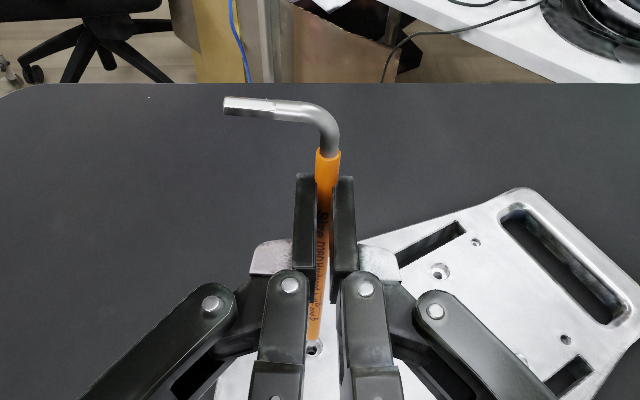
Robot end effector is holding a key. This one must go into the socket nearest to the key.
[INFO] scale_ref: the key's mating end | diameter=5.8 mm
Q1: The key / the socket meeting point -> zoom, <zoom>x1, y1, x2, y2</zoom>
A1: <zoom>270, 290, 370, 390</zoom>
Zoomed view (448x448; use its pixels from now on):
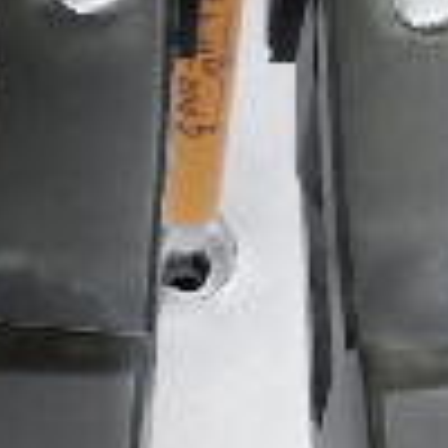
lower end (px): x=185, y=236
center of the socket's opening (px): x=188, y=252
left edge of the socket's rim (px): x=143, y=248
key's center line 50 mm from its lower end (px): x=202, y=34
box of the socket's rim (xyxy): [143, 208, 232, 297]
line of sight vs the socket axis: 18°
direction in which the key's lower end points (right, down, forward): [-0.05, 0.66, 0.75]
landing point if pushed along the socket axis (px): x=181, y=289
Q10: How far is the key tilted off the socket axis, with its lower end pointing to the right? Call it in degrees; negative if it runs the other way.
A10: 0
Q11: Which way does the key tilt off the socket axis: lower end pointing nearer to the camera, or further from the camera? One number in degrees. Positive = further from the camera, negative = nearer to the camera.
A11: -5
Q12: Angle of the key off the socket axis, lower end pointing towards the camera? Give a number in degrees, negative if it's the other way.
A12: 5
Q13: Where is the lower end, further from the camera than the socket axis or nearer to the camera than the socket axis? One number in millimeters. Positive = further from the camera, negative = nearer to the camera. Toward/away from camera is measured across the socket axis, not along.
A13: -5.0
